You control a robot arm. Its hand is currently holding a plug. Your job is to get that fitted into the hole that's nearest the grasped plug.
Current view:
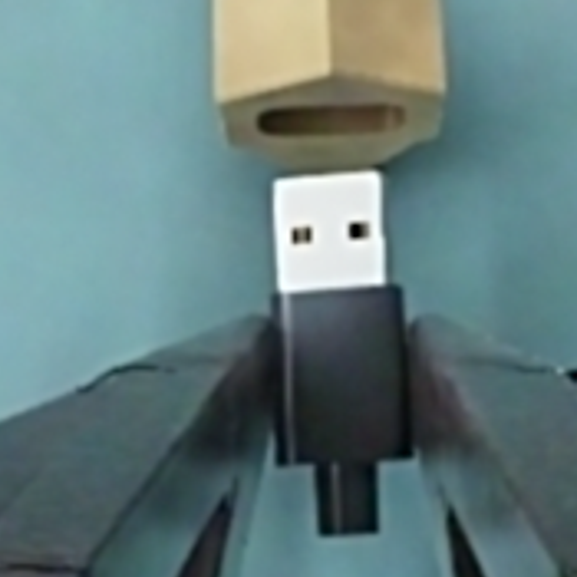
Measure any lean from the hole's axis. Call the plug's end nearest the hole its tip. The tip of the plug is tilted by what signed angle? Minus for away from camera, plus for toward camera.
+5°
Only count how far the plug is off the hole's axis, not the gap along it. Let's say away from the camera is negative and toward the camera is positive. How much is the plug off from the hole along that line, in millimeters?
+8 mm
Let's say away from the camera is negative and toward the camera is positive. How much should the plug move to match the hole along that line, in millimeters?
-8 mm
